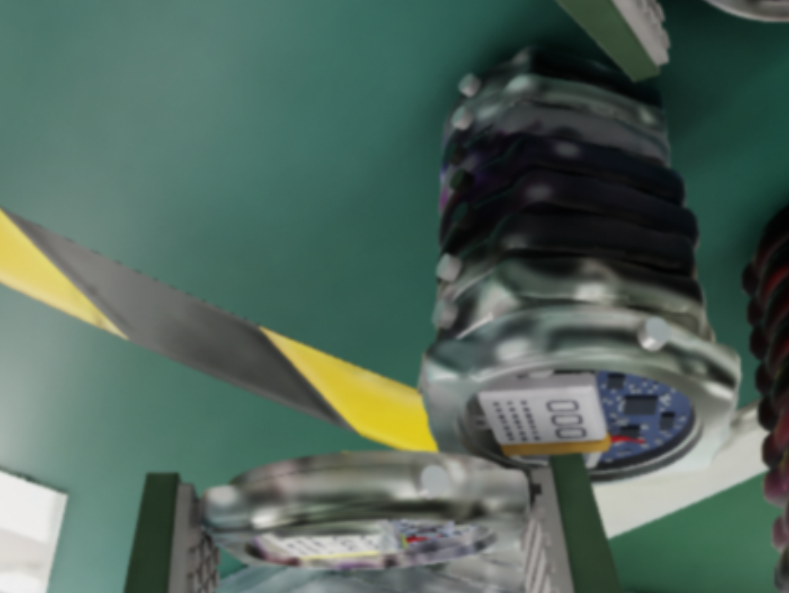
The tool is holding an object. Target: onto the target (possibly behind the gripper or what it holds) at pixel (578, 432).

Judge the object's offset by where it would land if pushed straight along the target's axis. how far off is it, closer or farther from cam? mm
farther, 6.1 mm
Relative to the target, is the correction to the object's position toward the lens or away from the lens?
Toward the lens
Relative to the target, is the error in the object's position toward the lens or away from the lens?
Away from the lens
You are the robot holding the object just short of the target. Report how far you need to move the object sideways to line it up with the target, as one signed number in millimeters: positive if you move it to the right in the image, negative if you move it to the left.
+30.6 mm
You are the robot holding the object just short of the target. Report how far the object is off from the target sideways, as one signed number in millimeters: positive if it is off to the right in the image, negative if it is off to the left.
-30.6 mm
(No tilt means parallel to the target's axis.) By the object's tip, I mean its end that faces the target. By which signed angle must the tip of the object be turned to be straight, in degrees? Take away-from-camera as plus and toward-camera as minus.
+8.8°
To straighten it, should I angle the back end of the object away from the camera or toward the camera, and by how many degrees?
Toward the camera, 8.8 degrees
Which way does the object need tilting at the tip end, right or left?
Right
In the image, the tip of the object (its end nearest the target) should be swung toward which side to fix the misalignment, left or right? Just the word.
right
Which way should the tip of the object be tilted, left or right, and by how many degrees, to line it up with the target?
Right, 10.5 degrees
